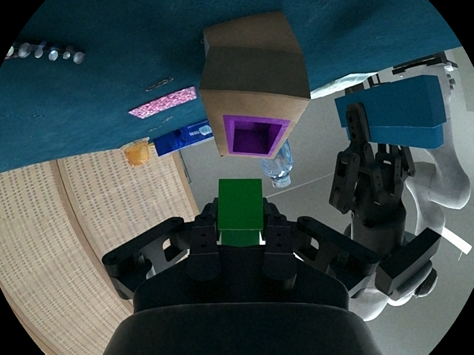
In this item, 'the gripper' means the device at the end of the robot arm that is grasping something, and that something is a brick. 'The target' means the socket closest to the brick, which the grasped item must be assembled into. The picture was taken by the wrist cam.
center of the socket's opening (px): (252, 140)
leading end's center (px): (240, 189)
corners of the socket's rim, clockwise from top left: (229, 120), (282, 124), (267, 154), (232, 151)
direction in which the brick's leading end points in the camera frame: [0.00, -0.95, 0.30]
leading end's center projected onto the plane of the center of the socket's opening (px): (243, 146)
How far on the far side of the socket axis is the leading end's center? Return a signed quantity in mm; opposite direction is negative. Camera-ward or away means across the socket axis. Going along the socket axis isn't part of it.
16.0
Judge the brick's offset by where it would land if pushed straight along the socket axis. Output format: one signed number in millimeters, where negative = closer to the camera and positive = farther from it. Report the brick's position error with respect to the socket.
16.0
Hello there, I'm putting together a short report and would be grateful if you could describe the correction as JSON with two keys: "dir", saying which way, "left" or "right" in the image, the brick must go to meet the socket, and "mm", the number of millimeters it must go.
{"dir": "right", "mm": 8.0}
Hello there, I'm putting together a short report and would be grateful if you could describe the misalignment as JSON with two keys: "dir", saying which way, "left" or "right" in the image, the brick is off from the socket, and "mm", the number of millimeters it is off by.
{"dir": "left", "mm": 8.0}
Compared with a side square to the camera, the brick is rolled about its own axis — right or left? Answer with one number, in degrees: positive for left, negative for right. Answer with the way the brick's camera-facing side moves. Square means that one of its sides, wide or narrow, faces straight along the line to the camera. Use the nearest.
0
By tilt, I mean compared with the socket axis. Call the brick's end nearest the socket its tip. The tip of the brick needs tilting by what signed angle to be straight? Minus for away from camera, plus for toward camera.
+7°
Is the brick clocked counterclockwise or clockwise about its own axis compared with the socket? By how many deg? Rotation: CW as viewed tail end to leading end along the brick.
counterclockwise, 1°
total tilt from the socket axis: 9°
